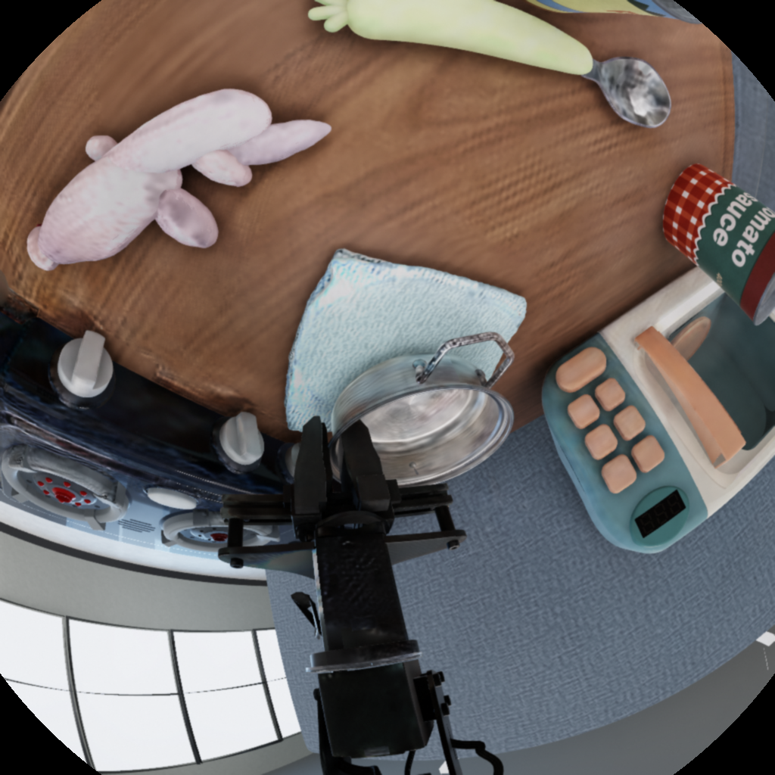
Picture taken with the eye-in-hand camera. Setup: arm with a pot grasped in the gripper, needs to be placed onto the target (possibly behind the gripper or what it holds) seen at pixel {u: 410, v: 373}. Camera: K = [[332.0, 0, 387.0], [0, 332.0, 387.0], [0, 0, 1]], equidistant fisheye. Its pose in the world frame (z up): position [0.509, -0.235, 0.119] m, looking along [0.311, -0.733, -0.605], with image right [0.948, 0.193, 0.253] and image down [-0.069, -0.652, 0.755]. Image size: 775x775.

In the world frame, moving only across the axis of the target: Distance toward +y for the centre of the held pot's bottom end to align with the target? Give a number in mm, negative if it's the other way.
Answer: 17

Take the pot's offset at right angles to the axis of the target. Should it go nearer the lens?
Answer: Yes

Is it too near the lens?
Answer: No

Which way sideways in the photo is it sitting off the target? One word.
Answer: left

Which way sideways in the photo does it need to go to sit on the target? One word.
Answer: right

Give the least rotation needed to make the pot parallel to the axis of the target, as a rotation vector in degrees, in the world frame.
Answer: [1, 4, 0]

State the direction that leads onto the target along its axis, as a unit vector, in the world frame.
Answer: [0.00, 0.00, -1.00]

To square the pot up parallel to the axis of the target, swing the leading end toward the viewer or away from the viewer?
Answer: toward

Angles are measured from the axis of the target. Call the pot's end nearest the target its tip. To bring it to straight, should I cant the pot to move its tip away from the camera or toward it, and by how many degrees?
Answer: Tip toward the camera, 2°

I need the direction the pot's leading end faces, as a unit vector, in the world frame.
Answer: [0.07, -0.01, -1.00]

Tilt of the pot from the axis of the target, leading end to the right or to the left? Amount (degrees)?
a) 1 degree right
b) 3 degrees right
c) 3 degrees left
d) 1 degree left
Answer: b

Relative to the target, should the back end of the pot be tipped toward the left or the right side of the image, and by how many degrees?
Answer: Toward the right side, 3 degrees

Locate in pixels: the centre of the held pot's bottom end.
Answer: x=409, y=403

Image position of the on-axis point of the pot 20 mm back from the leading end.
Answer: x=417, y=432

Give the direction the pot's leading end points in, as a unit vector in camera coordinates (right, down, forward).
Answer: [-0.19, -0.75, 0.63]

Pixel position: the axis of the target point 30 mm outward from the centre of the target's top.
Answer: x=428, y=418

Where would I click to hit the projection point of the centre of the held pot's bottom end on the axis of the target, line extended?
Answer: x=414, y=384

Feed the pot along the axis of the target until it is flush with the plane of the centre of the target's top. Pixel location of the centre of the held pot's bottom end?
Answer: x=405, y=393

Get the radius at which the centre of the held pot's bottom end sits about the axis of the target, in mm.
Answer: 17
